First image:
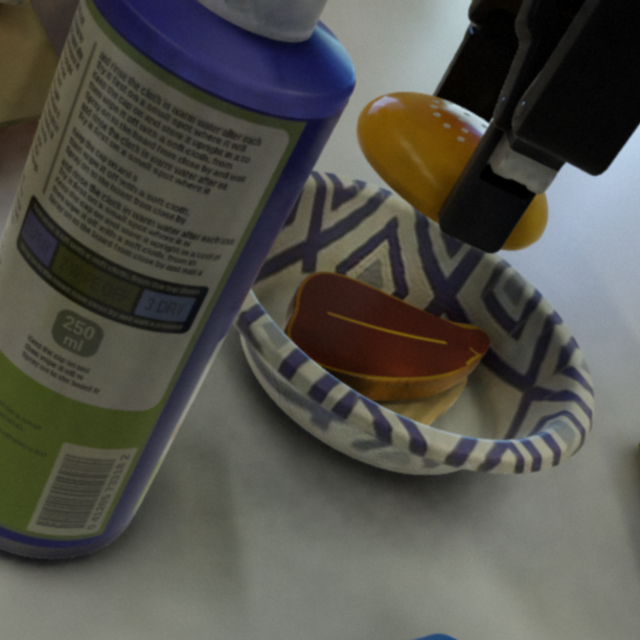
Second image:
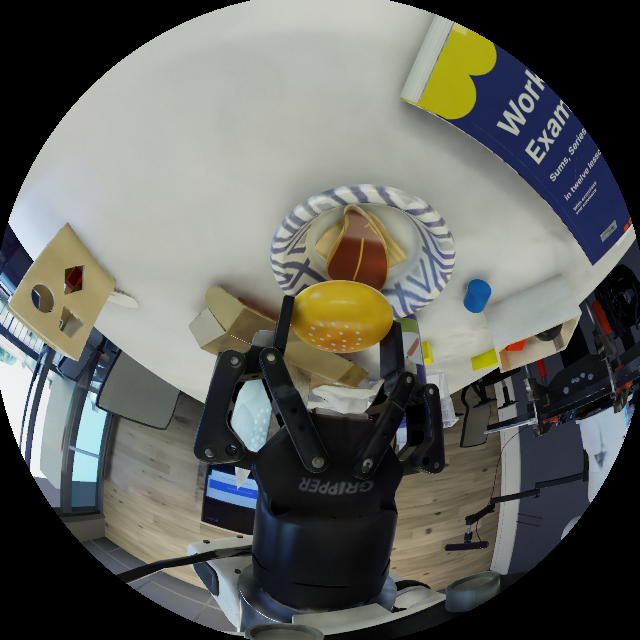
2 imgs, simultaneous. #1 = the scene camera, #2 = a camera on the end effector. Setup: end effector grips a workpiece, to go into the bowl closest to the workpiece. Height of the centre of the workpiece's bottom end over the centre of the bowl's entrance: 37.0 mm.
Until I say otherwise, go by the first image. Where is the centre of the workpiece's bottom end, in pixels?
x=446, y=184
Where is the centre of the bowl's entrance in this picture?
x=415, y=300
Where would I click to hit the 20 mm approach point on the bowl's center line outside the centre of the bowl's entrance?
x=442, y=255
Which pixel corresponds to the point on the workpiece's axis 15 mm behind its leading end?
x=470, y=148
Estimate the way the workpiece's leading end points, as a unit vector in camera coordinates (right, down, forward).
[-0.53, 0.69, 0.49]
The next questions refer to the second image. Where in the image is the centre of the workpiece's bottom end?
x=341, y=314
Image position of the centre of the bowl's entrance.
x=363, y=275
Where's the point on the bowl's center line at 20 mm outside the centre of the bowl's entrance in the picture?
x=364, y=295
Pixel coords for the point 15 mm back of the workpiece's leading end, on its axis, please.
x=340, y=332
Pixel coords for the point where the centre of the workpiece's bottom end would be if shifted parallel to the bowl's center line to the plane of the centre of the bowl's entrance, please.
x=342, y=275
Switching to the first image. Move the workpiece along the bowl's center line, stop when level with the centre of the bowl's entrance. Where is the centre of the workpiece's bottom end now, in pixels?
x=396, y=268
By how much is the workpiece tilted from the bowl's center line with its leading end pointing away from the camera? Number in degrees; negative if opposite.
-1
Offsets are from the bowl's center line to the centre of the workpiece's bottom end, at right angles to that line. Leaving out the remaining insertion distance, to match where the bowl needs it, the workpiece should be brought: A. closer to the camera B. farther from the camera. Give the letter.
A
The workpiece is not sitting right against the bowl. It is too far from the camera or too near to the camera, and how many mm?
Too far from the camera, by 13.0 mm.
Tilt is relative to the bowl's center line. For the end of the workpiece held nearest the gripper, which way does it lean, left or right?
right
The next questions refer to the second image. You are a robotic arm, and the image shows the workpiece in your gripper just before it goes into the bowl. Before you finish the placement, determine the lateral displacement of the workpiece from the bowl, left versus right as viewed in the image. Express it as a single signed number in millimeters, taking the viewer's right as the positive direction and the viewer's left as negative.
-17.2 mm
